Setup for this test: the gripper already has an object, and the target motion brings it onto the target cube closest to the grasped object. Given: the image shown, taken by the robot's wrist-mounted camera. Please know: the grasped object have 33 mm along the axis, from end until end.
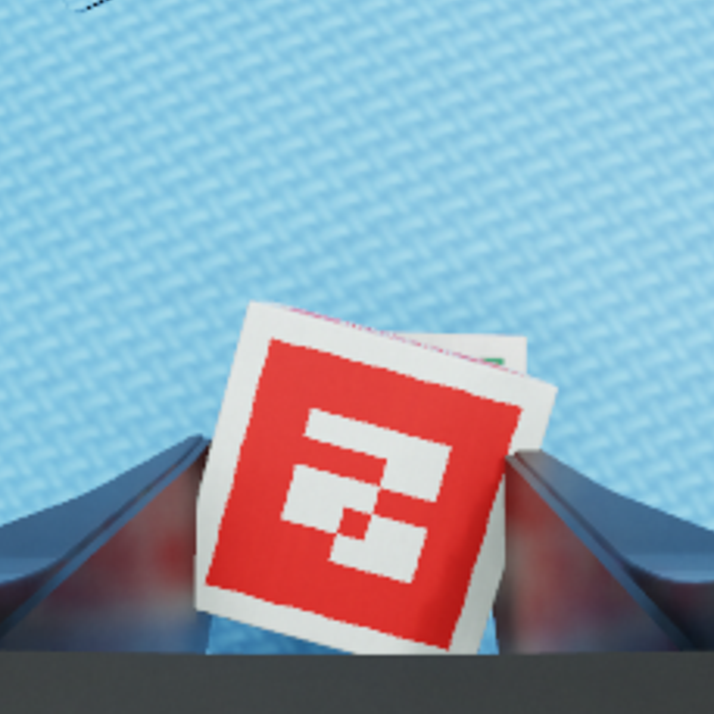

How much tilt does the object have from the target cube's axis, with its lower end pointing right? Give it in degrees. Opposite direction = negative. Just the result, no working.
-1

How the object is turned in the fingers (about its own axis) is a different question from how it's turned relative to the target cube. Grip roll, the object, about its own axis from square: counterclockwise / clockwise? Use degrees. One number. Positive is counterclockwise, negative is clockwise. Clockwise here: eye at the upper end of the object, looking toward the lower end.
-16

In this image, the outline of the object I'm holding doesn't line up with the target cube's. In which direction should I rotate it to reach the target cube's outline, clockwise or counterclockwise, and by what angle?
Counterclockwise, 14°.

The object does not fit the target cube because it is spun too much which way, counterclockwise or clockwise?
clockwise

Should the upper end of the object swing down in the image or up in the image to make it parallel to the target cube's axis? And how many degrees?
Up, 11°

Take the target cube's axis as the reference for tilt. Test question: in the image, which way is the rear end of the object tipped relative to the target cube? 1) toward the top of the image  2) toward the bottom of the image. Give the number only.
2

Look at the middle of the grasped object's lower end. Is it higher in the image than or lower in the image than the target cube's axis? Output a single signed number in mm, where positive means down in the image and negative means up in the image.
1

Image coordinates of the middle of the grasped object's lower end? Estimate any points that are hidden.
[360, 457]

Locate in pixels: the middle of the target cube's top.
[401, 454]

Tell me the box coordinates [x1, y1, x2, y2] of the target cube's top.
[273, 328, 527, 583]

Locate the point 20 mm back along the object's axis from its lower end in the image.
[361, 479]

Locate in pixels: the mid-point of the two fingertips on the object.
[343, 461]

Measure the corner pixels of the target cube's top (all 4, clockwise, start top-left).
[280, 328], [527, 334], [522, 583], [273, 575]

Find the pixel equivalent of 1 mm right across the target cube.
7.6

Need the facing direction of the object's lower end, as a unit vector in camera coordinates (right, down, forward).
[0.06, -0.18, 0.98]

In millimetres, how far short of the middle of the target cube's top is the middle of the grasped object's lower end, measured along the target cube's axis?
Hard to tell when looking along the axis: roughly 0 to 13 mm. A side view would help.

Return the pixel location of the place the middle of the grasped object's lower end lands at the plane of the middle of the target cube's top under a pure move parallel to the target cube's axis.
[361, 459]

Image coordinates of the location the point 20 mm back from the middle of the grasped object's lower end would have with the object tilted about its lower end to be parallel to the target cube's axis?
[357, 446]
